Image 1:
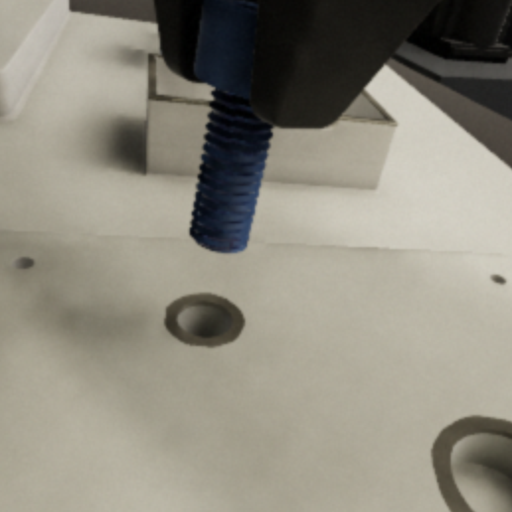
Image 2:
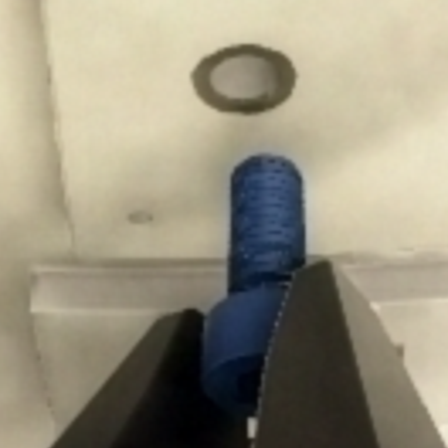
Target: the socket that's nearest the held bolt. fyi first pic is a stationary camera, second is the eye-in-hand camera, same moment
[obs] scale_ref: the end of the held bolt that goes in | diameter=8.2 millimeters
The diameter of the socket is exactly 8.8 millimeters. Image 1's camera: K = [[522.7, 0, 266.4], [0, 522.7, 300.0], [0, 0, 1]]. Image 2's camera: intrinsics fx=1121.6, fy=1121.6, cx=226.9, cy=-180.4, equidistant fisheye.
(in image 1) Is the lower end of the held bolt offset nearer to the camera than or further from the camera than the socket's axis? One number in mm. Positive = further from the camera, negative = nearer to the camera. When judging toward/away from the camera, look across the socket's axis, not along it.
-2
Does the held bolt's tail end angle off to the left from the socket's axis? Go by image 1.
no
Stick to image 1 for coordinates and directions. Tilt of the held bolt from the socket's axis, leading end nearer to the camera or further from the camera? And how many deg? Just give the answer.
nearer, 4°
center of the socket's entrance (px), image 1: (205, 318)
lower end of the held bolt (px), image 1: (218, 239)
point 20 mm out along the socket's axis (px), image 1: (218, 206)
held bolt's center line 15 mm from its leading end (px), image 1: (239, 131)
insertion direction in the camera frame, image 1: [-0.16, 0.78, 0.61]
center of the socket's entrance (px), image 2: (244, 80)
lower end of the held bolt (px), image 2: (266, 178)
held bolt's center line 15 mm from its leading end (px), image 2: (267, 282)
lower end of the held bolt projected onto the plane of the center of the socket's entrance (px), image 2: (257, 79)
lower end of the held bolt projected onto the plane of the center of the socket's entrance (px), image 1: (207, 325)
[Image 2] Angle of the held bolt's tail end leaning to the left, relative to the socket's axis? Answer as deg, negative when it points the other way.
+3
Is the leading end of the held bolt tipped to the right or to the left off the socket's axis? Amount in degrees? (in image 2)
right, 3°
